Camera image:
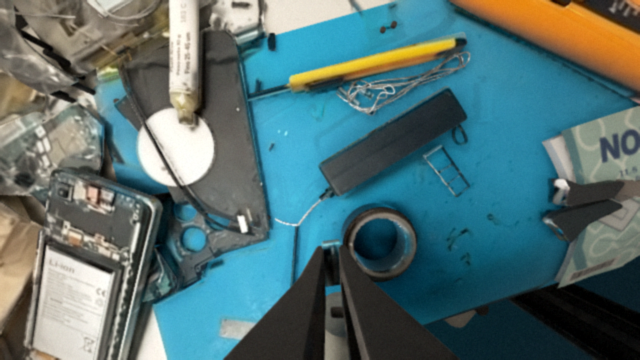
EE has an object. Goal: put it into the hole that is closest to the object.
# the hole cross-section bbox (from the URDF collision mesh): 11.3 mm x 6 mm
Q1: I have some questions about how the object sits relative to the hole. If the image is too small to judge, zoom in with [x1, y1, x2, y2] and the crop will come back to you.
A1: [290, 220, 400, 330]
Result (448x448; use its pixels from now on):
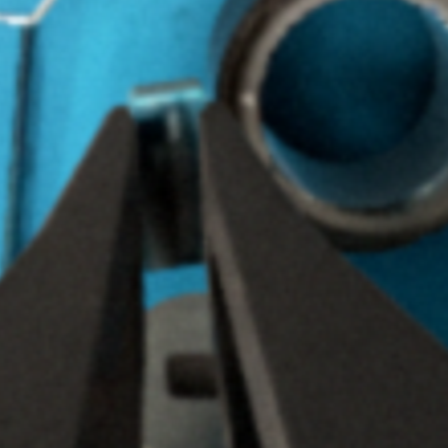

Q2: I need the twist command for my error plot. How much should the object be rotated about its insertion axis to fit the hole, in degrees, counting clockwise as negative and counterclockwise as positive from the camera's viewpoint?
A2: -7°

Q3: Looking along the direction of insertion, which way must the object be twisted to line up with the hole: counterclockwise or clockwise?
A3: clockwise

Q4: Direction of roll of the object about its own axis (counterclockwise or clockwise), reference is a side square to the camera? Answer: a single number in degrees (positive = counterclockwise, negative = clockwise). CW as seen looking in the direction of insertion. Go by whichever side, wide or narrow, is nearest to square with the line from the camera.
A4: 7

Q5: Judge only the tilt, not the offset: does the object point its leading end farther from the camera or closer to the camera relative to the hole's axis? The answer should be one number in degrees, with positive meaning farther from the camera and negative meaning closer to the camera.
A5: 1

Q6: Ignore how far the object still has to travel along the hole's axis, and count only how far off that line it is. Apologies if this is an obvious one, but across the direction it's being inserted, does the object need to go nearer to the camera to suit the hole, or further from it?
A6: nearer

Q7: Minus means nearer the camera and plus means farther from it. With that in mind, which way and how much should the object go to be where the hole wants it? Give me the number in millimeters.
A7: -7 mm

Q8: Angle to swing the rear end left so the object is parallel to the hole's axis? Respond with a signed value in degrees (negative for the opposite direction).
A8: -4

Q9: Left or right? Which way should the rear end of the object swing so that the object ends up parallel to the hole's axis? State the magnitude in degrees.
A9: right, 4°

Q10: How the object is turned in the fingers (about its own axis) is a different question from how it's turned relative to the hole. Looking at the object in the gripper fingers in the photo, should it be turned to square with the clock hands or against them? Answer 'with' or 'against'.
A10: with

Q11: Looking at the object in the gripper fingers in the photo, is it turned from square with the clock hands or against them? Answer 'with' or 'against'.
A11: against

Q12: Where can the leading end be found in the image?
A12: [175, 258]

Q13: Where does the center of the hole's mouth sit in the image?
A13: [209, 375]

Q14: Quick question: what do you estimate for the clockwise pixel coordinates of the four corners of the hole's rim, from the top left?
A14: [166, 354], [249, 354], [255, 398], [168, 397]

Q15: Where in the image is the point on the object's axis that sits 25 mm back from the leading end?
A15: [167, 115]

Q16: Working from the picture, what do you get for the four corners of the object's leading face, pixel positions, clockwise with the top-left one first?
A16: [139, 251], [206, 241], [212, 266], [143, 276]

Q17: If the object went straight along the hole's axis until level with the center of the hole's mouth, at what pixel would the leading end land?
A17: [172, 326]
